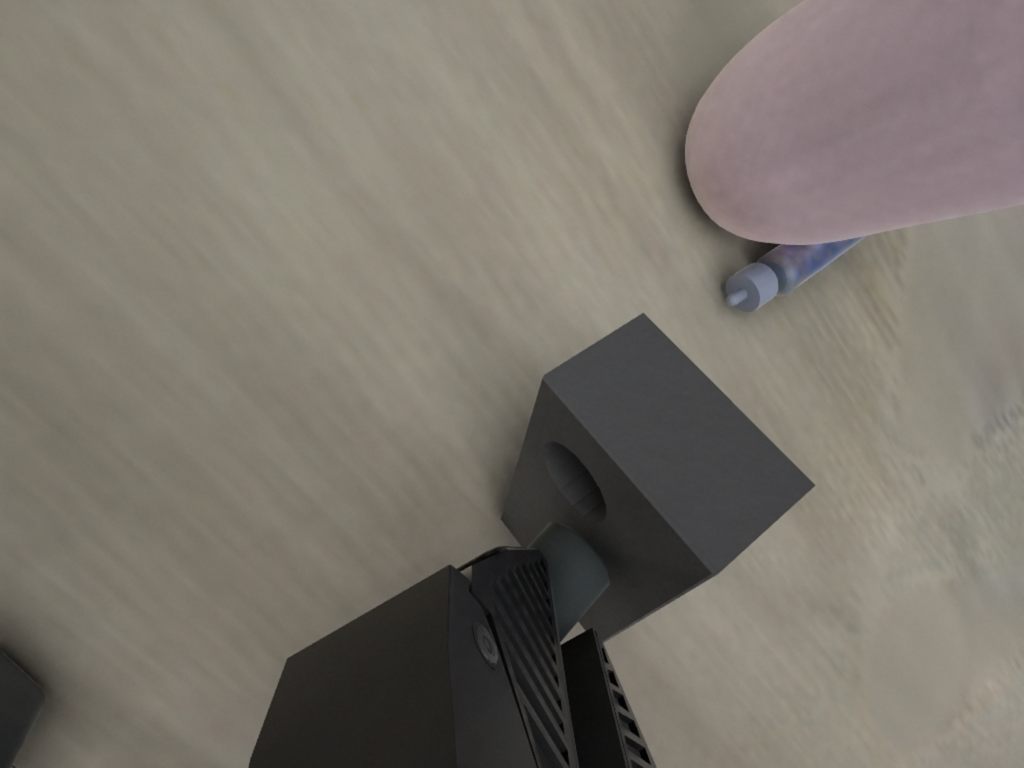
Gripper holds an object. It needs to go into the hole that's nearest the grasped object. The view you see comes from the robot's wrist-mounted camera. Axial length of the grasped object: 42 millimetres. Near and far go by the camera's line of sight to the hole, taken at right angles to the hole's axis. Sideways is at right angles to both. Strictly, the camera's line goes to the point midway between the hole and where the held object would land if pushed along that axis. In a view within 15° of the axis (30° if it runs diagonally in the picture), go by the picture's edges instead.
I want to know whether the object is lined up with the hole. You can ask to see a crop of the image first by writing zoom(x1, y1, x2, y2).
zoom(440, 380, 740, 680)
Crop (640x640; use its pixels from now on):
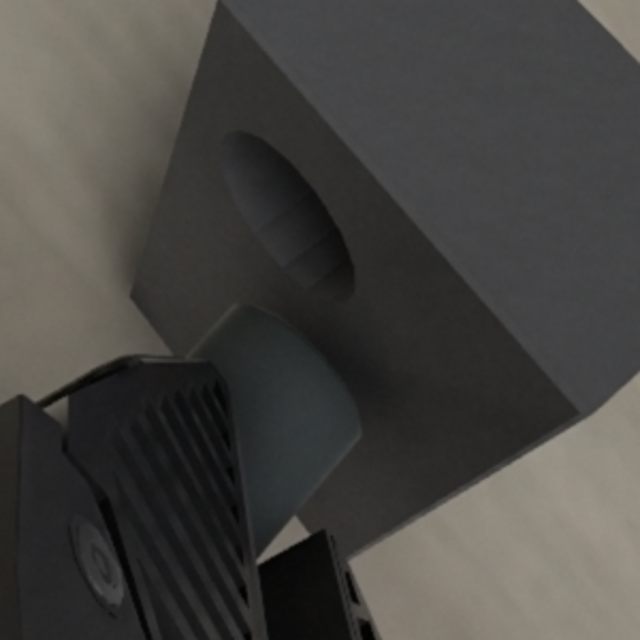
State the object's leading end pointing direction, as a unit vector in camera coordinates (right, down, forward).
[0.72, -0.58, 0.39]
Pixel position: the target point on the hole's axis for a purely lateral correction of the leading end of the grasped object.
(256, 237)
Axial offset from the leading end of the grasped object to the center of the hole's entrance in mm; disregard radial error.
3.6 mm
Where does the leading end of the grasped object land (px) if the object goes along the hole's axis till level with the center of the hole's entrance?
(326, 345)
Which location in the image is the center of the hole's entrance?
(285, 217)
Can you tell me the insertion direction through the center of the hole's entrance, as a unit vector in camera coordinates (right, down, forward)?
[0.79, -0.49, 0.38]
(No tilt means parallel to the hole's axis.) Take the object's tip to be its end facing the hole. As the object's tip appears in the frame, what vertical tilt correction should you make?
Tip tilted down
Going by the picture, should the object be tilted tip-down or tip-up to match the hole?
tip-down
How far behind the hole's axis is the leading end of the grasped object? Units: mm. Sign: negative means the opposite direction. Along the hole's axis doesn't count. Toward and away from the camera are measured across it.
12.3
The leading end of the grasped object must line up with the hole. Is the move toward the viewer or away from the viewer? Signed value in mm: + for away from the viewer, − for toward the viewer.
-12.3
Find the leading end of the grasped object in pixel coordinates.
(299, 366)
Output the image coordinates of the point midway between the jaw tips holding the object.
(157, 538)
